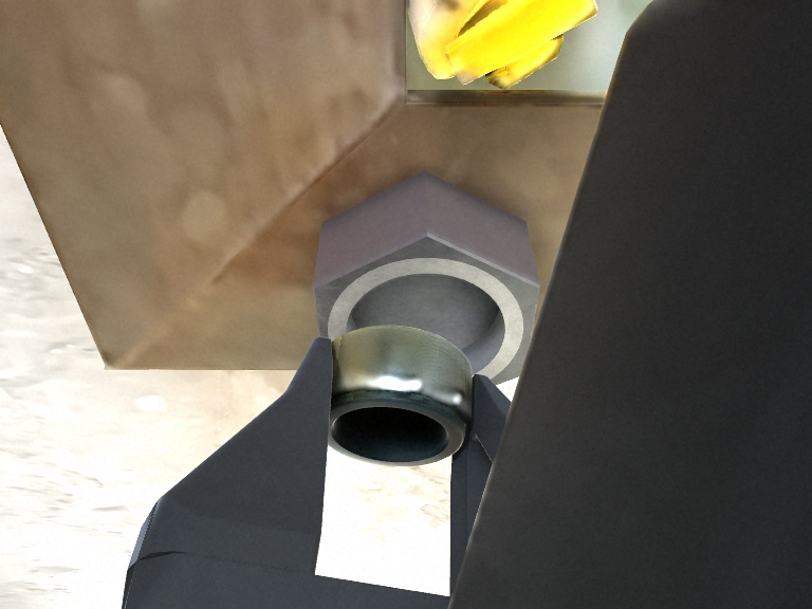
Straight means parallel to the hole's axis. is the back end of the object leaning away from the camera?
yes
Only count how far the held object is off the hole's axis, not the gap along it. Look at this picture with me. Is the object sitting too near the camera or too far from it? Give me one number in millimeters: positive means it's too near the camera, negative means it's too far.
-3 mm
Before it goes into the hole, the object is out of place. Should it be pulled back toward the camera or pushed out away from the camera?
Pulled back
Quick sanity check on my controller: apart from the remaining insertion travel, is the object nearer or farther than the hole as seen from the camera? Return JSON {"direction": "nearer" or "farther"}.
{"direction": "farther"}
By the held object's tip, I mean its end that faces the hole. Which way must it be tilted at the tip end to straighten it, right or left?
left
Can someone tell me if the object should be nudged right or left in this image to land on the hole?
It should be nudged right.
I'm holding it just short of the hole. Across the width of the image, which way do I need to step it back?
To the right.
